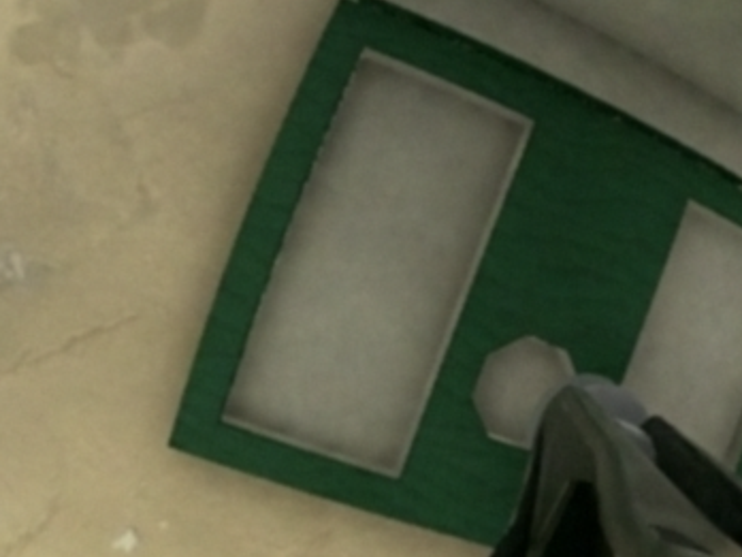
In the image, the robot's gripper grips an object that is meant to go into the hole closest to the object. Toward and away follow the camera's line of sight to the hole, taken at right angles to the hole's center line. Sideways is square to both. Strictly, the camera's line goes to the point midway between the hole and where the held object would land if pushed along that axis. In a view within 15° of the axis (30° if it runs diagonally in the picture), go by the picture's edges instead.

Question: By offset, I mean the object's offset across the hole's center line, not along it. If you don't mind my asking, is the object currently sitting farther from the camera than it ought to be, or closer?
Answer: farther
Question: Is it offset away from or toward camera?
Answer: Away
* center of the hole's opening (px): (529,394)
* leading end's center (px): (580,428)
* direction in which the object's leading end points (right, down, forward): [-0.20, -0.22, 0.96]
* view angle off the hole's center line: 20.7°
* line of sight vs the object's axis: 24.3°
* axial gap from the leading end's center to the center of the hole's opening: 30.8 mm
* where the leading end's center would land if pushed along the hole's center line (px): (537,404)
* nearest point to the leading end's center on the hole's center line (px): (571,416)
